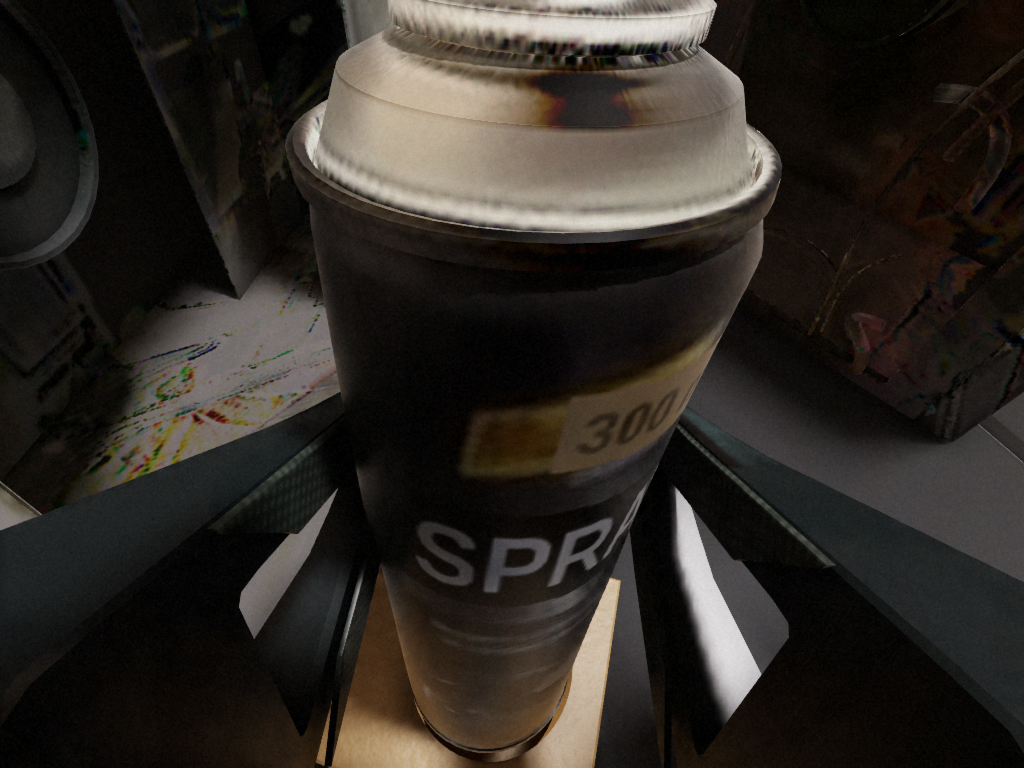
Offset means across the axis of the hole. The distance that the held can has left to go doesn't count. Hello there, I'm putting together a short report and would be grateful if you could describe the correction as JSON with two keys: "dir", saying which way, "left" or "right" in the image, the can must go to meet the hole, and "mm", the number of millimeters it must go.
{"dir": "right", "mm": 1}
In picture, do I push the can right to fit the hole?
Yes
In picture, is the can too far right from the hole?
No
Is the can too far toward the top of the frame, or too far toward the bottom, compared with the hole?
Too far toward the top
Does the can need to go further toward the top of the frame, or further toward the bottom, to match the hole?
Further toward the bottom
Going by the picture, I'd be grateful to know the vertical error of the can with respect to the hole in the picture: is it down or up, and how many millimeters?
Up, 1 mm
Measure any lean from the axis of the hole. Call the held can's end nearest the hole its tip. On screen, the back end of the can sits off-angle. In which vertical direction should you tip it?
Down
